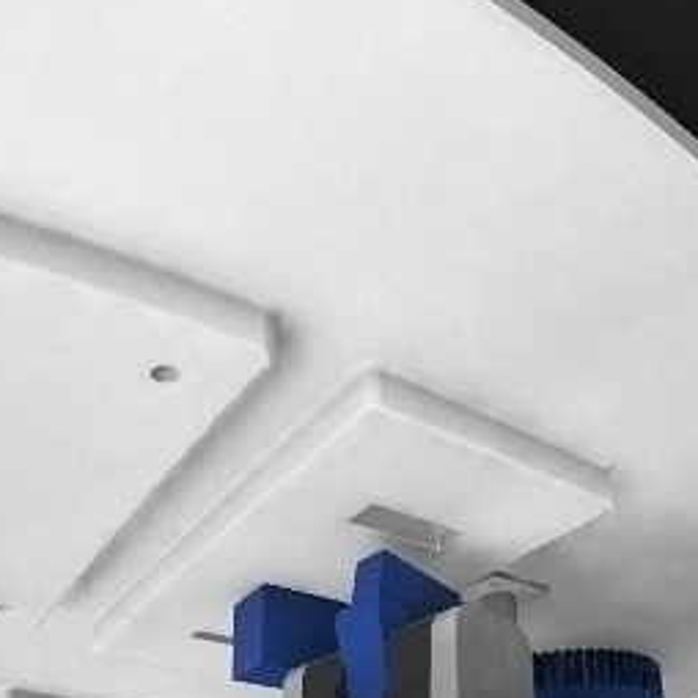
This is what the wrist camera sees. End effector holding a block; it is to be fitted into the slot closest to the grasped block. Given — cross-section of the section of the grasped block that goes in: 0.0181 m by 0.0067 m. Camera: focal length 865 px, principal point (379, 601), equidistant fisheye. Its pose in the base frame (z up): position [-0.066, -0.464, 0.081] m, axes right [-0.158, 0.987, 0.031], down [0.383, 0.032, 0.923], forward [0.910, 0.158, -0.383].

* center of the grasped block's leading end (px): (409, 579)
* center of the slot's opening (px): (408, 528)
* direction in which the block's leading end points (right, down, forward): [0.10, -0.86, 0.49]
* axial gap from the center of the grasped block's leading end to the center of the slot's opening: 7.6 mm
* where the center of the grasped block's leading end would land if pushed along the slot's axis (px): (407, 538)
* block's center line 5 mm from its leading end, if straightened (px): (411, 606)
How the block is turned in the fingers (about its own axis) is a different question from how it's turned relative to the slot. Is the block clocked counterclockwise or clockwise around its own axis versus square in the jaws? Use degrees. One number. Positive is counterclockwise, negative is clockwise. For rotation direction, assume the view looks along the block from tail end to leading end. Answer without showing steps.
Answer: 1.7
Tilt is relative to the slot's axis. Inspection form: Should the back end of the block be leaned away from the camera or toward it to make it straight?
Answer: The back end should be leaned 7.7° away from the camera.
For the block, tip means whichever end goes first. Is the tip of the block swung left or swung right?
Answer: It's swung right.
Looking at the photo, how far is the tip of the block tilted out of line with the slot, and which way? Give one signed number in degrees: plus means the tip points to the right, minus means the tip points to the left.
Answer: 7.2°
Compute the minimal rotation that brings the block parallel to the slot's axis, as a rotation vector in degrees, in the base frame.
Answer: [-9, 6, 0]
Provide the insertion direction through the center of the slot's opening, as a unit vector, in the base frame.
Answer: [0.00, 0.00, -1.00]
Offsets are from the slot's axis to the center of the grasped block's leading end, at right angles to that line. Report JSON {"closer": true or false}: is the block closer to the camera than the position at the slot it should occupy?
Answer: {"closer": false}
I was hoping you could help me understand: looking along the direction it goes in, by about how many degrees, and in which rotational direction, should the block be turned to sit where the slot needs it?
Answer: 7.3° counterclockwise
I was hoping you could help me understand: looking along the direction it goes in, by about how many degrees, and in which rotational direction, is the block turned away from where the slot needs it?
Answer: 7.3° clockwise
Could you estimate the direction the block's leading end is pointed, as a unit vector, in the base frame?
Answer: [0.10, 0.15, -0.98]
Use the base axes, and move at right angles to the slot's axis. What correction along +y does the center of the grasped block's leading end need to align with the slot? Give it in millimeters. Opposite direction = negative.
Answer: -0.6
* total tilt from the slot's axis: 10.5°
